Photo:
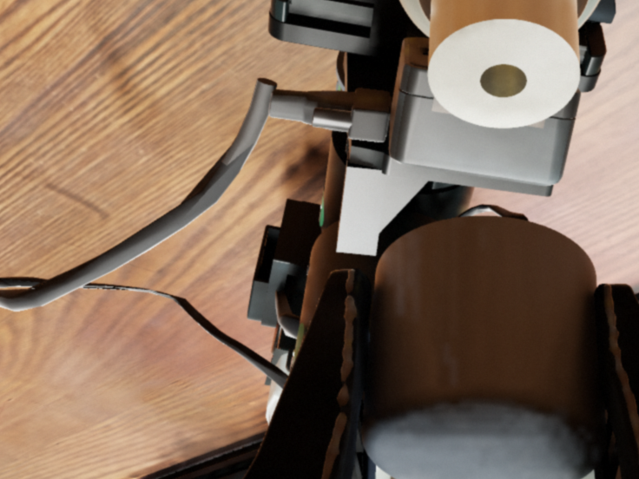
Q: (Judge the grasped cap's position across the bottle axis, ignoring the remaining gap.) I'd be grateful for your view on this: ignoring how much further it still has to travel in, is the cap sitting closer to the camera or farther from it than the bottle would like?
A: farther
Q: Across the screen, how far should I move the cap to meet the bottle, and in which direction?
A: 2.6 mm to the right
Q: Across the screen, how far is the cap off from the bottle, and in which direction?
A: 2.6 mm to the left
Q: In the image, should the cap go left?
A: No
